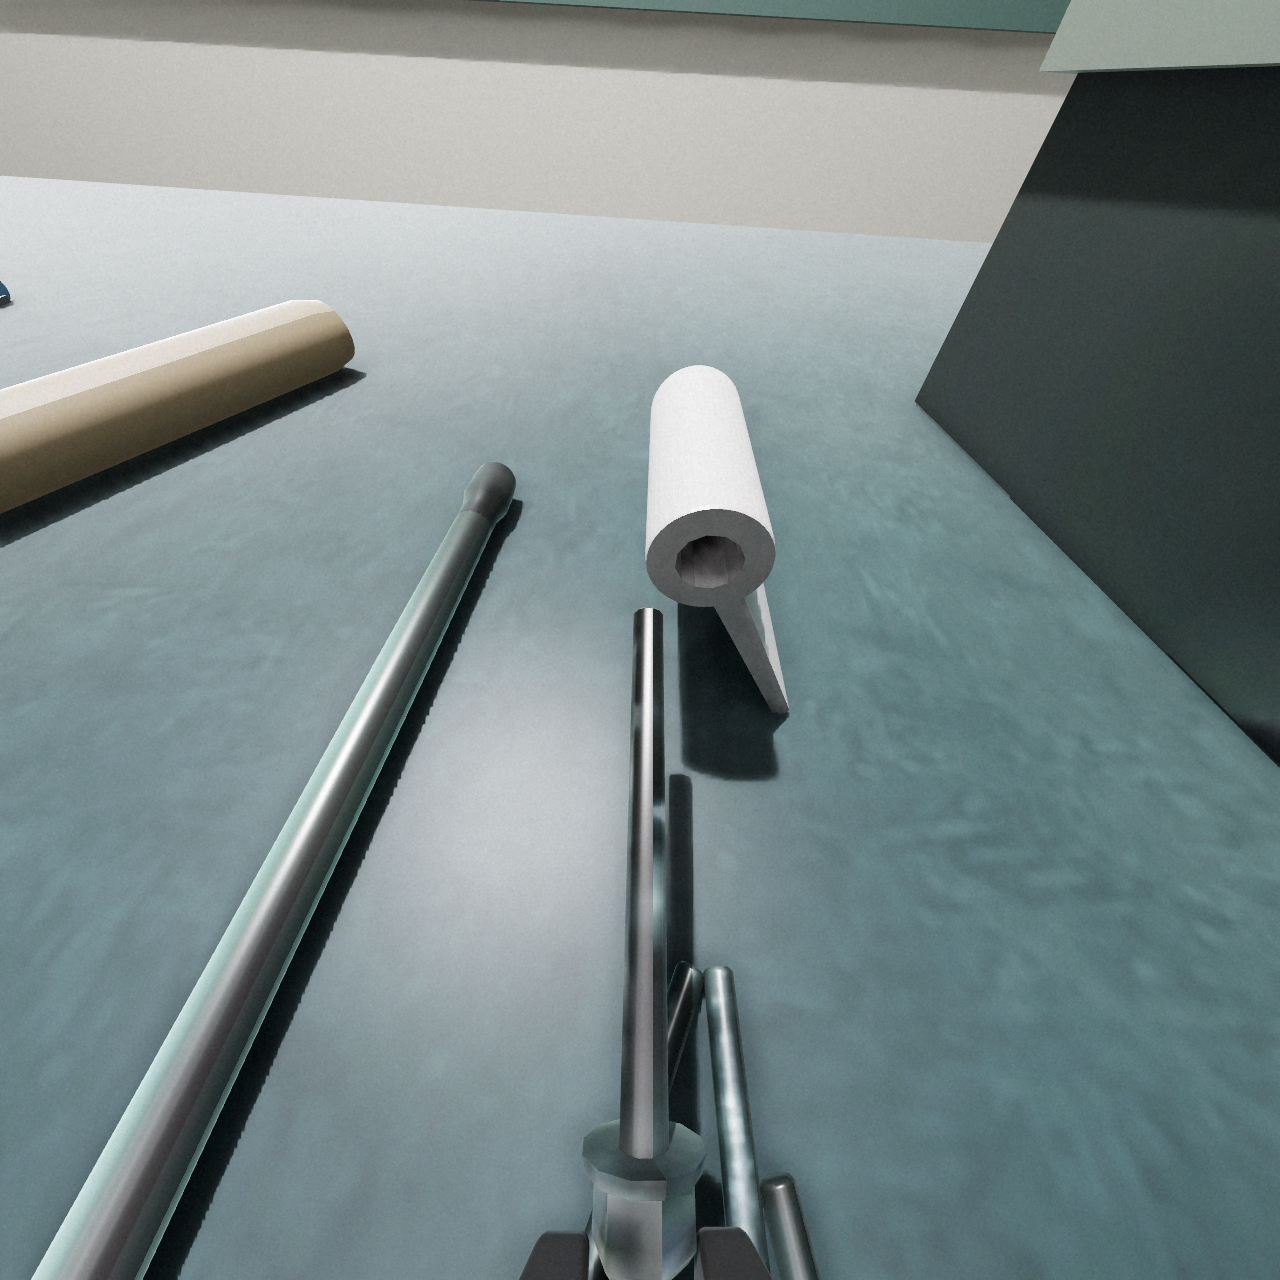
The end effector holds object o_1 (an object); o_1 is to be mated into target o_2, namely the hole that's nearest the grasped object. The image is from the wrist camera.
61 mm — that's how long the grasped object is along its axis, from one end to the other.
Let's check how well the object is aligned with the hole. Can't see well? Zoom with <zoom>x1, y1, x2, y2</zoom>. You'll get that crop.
<zoom>440, 430, 820, 810</zoom>
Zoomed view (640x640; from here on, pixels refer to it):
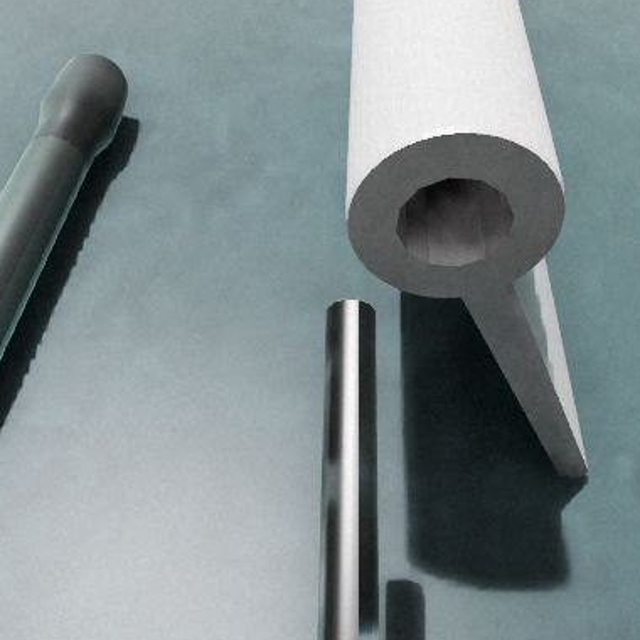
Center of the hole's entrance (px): [454, 224]
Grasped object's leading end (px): [350, 308]
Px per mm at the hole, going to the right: 12.1
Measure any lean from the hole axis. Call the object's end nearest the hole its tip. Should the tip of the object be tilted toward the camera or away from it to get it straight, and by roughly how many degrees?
Away from the camera, 10°
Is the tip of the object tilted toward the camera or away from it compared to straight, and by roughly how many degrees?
Toward the camera, 10°
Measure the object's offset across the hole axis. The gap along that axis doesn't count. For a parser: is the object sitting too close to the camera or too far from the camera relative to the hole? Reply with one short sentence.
It is too far from the camera.
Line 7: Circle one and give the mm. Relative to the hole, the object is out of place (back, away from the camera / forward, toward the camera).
Back, away from the camera, 5.4 mm
